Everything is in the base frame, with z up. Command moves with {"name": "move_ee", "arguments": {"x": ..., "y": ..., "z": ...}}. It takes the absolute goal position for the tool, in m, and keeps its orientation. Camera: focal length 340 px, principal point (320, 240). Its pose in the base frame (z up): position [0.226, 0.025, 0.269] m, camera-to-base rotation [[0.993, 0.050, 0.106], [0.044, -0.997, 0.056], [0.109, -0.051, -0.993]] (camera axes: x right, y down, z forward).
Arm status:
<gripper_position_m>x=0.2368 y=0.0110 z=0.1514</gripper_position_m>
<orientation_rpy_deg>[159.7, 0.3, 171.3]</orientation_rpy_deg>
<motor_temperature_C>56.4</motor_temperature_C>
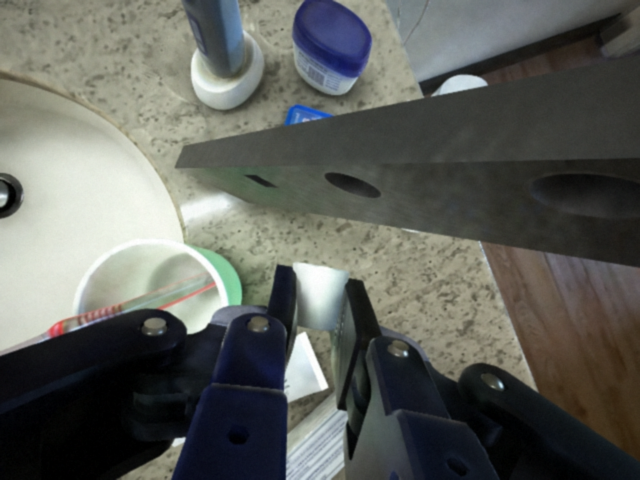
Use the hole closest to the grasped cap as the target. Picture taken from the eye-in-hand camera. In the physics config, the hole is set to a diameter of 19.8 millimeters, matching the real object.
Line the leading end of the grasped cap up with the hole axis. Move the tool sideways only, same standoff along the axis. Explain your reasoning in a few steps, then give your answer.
Now at x=0.2368 y=0.0110 z=0.1514
Move by x=-0.0003 y=0.0001 z=0.0026
x: 0.2368 - 0.0003 = 0.2365
y: 0.0110 + 0.0001 = 0.0111
z: 0.1514 + 0.0026 = 0.1540
Answer: {"name": "move_ee", "arguments": {"x": 0.2365, "y": 0.0111, "z": 0.1540}}
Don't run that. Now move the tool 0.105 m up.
{"name": "move_ee", "arguments": {"x": 0.2368, "y": 0.0110, "z": 0.2564}}
